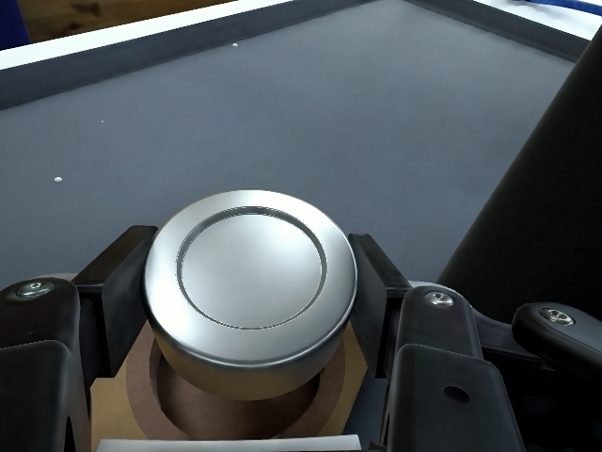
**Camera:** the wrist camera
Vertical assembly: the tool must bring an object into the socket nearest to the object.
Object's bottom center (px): (252, 302)
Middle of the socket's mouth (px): (240, 348)
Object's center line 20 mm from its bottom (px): (253, 264)
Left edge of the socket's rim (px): (149, 354)
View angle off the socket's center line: 24.1°
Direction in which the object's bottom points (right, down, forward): [-0.11, 0.66, 0.74]
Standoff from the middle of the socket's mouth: 22 mm
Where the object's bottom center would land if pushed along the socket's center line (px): (252, 335)
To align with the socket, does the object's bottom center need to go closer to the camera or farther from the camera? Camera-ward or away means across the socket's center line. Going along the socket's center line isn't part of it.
Closer
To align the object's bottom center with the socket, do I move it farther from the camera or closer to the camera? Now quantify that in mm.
Closer, 4 mm
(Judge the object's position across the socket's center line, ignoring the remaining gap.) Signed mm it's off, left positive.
-4 mm
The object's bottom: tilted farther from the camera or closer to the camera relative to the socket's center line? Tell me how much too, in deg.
Farther, 0.7°
